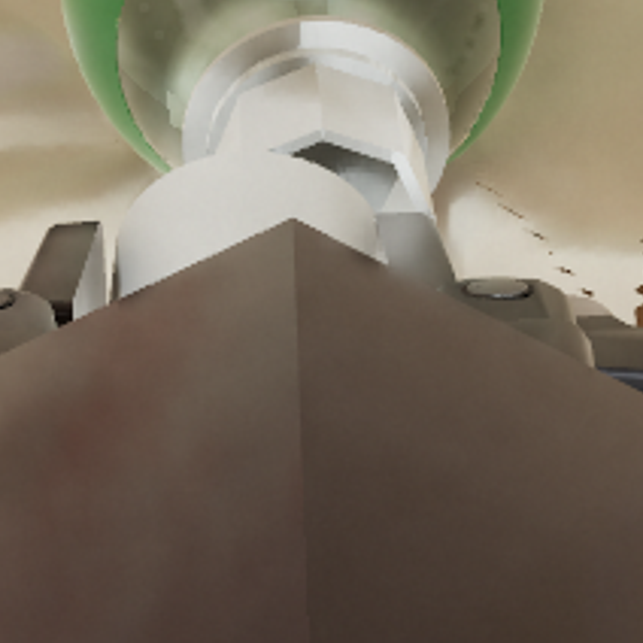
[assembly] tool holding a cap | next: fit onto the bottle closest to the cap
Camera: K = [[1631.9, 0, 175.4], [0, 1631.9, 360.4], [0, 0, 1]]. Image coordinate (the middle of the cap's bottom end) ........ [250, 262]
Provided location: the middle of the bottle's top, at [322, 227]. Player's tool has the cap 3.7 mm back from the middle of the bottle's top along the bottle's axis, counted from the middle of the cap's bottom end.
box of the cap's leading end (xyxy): [114, 151, 387, 362]
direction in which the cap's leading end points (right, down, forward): [0.04, -0.68, 0.73]
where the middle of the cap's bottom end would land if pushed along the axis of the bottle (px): [250, 244]
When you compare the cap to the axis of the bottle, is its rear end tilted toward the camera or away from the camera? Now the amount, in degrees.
away, 6 degrees
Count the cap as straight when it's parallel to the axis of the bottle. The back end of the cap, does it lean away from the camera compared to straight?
Yes
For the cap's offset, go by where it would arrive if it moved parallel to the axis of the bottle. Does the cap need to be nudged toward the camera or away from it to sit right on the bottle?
Toward it
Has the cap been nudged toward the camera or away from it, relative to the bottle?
Away from it
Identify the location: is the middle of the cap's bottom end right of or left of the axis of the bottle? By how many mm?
left, 8 mm
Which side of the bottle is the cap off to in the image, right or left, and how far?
Left, 8 mm
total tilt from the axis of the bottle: 6 degrees
